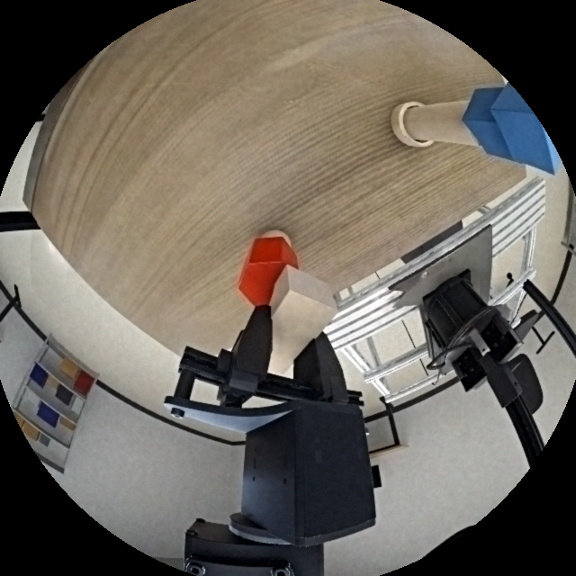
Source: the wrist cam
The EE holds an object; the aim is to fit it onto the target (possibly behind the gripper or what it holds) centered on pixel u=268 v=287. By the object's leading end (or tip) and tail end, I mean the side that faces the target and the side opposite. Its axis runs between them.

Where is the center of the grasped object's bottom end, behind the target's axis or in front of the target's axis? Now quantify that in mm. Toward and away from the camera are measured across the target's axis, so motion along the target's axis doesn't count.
behind, 10.1 mm
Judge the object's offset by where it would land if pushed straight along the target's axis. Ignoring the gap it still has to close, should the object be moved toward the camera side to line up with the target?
Yes
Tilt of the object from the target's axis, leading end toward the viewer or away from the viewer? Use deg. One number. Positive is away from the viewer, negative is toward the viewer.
5
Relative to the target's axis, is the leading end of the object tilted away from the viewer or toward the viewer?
away
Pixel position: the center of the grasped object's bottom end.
(283, 310)
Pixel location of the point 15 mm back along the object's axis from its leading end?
(284, 325)
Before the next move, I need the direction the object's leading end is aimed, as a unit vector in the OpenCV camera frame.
[-0.05, -0.54, 0.84]
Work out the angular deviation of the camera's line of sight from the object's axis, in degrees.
39°
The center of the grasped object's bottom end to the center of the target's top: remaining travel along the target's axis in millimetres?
11.9 mm
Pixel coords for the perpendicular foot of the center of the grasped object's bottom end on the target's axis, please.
(267, 298)
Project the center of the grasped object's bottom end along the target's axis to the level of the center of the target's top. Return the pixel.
(283, 299)
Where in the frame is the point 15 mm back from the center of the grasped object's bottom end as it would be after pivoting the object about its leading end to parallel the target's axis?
(283, 327)
